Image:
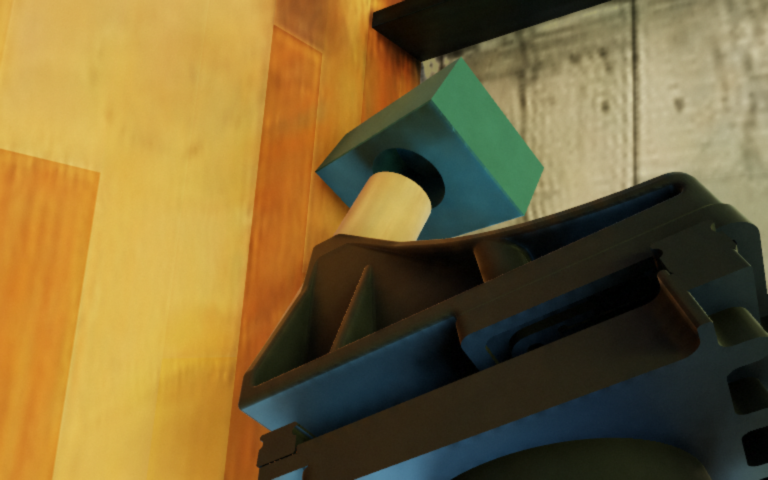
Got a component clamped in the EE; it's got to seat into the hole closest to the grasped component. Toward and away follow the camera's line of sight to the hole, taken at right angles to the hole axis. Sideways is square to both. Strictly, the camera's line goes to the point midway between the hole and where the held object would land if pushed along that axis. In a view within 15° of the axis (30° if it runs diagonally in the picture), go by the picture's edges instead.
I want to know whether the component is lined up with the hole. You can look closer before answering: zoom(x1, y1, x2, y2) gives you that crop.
zoom(320, 130, 460, 270)
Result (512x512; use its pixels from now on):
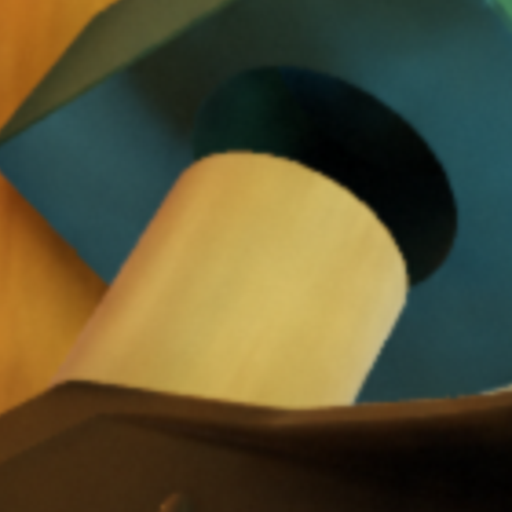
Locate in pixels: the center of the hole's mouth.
(321, 185)
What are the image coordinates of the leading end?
(290, 243)
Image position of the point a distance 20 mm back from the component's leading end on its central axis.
(213, 376)
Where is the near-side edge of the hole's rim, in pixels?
(376, 98)
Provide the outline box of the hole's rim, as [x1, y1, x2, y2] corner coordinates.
[191, 66, 457, 292]
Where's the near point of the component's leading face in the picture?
(333, 176)
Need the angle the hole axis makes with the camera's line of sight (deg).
49°
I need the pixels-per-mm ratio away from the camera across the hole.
5.8
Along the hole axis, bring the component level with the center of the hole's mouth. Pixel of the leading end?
(326, 187)
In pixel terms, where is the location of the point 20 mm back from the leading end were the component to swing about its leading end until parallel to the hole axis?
(211, 366)
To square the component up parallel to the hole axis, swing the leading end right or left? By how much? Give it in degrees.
right, 2°
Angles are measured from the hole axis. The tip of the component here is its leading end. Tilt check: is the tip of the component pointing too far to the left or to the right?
left
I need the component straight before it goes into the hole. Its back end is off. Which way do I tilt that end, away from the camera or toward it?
Toward the camera.
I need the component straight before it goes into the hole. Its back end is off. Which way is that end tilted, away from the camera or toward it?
Away from the camera.
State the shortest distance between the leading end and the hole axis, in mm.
1 mm
